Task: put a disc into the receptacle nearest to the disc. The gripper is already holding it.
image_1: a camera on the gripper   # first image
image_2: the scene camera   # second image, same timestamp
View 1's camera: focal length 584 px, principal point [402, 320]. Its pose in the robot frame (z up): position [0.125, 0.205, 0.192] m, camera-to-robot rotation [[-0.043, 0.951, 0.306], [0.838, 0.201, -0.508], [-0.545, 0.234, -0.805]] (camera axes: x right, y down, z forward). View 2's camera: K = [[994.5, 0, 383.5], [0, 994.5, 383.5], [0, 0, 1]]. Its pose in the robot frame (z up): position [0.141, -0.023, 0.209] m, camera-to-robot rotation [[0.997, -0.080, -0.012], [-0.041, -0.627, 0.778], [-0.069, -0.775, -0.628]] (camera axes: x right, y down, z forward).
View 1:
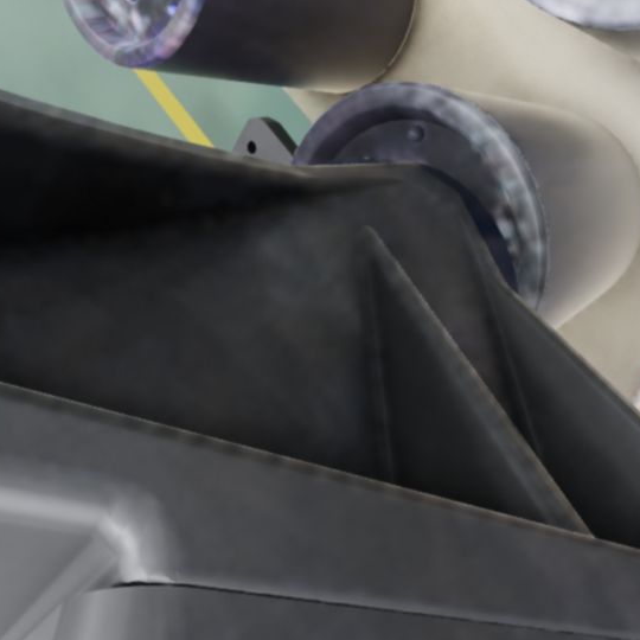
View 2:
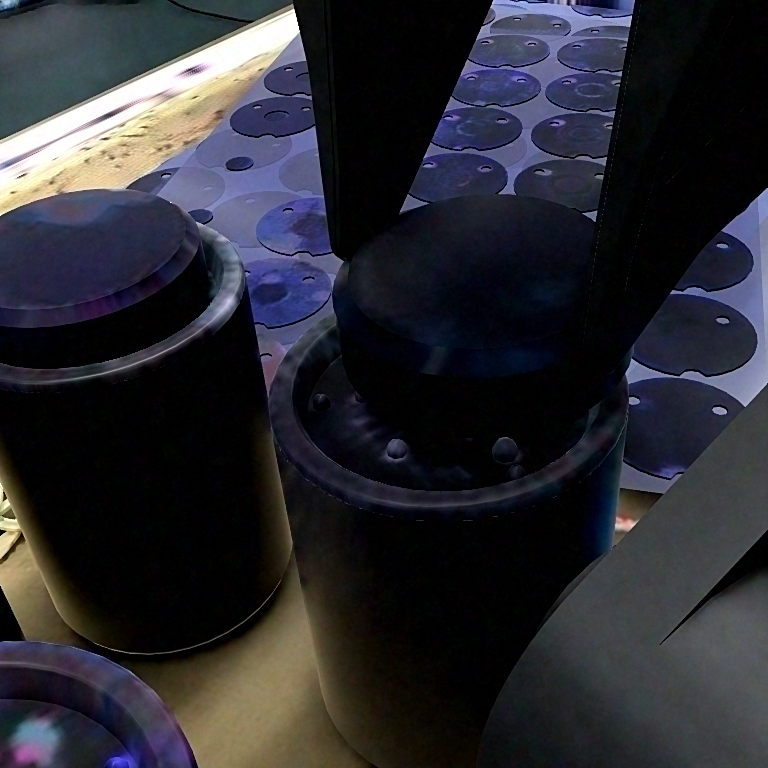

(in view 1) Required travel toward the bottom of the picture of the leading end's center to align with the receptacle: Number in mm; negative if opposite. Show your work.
Leading end at [394, 297], receptacle at [390, 251]
Gap along the axis ≈ 5.7 mm
Pushed straight in, it lands at [408, 292]
Its miss has a component of 44.7 px toward the bottom of the picture
Scale that way ≈ 4.42 px/mm
Offset = 44.7 / 4.42 = 10.1 mm
Answer: -10.1
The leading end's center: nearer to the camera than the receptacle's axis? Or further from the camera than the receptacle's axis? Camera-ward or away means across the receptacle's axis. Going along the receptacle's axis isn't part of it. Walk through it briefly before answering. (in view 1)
View 1: leading end at [394, 297], receptacle at [390, 251]
View 2: leading end at [485, 337], receptacle at [445, 379]
Let g be the gap along the axis, d the offset away from view 1's camera, and s the offset downward in view 1
s ≈ 10.1 mm
In view 1 it looks 1.5 mm out along the axis: 0.58 g + 0.81 d - 0.05 s = 1.5
In view 2 it looks 8.1 mm out along the axis: 0.78 g - 0.56 d + 0.29 s = 8.1
Solving: g = 5.6 mm, d = -1.5 mm
Answer: nearer
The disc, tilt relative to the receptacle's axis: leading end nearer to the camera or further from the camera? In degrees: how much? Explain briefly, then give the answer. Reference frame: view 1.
If it were straight, the disc would be seen about 36° from end-on
It's seen about 37° from end-on
Its back end leans 37 - 36 = 1° further from the camera, so its leading end points nearer to the camera
Answer: 1 deg nearer
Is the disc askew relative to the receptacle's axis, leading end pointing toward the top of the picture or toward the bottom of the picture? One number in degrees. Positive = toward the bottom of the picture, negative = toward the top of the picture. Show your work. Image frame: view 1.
Leading end at [394, 297]
10 mm back along its center line: [366, 305]
If it were straight, that would be at [367, 307]
The difference has a component of 2.4 px toward the top of the picture
At about 4.87 px/mm, that's 2.4 / 4.87 = 0.5 mm
Its back end leans asin(0.5 / 10) = 3° that way, so its leading end points toward the bottom of the picture
Answer: 3
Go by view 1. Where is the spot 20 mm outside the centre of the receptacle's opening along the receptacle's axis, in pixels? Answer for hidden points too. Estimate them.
[333, 265]
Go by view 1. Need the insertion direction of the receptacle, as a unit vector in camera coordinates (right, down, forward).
[0.54, -0.23, 0.81]
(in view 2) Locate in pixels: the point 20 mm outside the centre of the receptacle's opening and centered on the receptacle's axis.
[442, 296]
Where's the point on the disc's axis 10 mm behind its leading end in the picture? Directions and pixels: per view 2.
[483, 297]
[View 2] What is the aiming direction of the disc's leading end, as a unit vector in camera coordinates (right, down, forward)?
[0.11, 0.75, 0.65]
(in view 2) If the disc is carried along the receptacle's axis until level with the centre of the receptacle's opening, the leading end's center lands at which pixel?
[485, 359]
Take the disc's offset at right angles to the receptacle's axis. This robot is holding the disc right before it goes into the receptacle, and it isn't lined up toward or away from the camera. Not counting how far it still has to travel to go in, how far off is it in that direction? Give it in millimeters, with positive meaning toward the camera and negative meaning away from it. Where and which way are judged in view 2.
-6.2 mm
